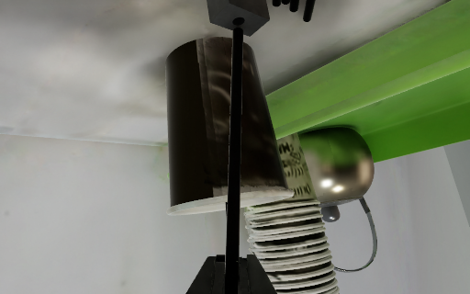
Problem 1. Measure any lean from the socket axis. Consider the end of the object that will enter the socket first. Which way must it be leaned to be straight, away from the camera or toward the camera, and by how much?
Toward the camera, 5°
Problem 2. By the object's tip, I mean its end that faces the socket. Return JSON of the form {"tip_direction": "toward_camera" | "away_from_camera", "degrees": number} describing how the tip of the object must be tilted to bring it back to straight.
{"tip_direction": "toward_camera", "degrees": 5}
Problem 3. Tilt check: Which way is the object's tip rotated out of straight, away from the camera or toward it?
The tip is rotated 5° away from the camera.
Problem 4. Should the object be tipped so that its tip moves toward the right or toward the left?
Its tip should move toward the left.
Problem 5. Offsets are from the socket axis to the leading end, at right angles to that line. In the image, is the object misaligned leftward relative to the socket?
Yes
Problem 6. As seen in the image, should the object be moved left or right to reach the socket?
Right
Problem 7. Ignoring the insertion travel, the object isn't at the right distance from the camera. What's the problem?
It's too far from the camera.
